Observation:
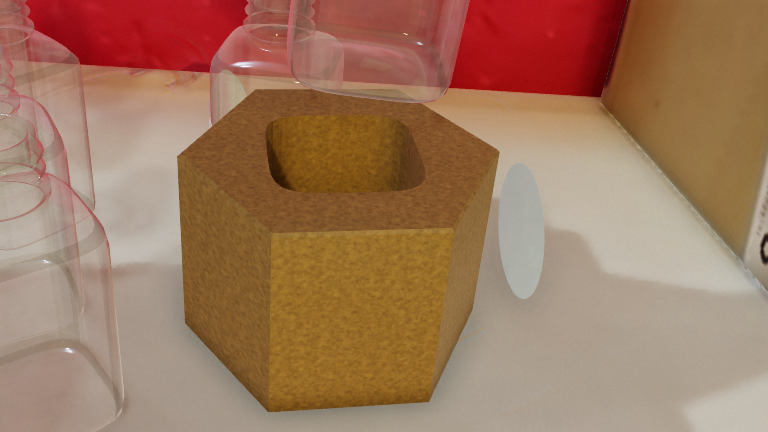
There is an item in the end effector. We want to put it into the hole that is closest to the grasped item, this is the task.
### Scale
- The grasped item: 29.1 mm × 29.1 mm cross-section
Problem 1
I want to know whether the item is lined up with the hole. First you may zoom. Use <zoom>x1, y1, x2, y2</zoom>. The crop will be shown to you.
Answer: <zoom>170, 0, 500, 330</zoom>
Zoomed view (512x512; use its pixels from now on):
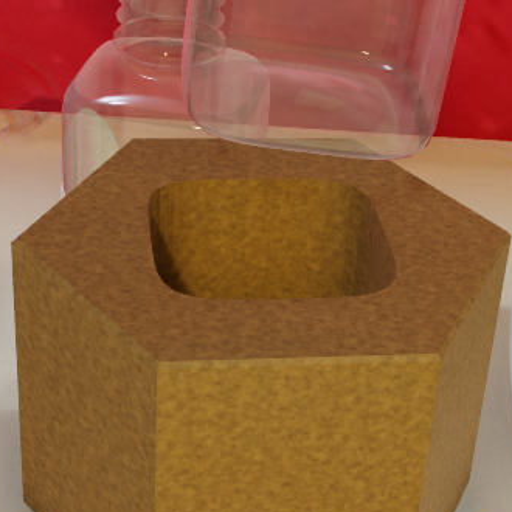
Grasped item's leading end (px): (302, 105)
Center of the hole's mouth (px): (269, 234)
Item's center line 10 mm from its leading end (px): (316, 25)
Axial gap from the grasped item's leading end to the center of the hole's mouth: 20.3 mm
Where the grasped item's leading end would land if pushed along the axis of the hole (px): (291, 255)
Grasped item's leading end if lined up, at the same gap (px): (279, 87)
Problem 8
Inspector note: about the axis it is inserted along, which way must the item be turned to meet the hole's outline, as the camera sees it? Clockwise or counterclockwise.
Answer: counterclockwise
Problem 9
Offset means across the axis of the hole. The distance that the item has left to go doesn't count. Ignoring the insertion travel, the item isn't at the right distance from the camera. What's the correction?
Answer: Move it farther from the camera.
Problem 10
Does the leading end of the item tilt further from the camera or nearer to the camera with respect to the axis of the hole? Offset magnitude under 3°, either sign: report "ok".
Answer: ok
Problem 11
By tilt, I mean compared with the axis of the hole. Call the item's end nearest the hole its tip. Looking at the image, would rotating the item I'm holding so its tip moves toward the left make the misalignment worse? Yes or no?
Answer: Yes
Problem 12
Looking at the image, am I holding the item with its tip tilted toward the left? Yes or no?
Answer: Yes
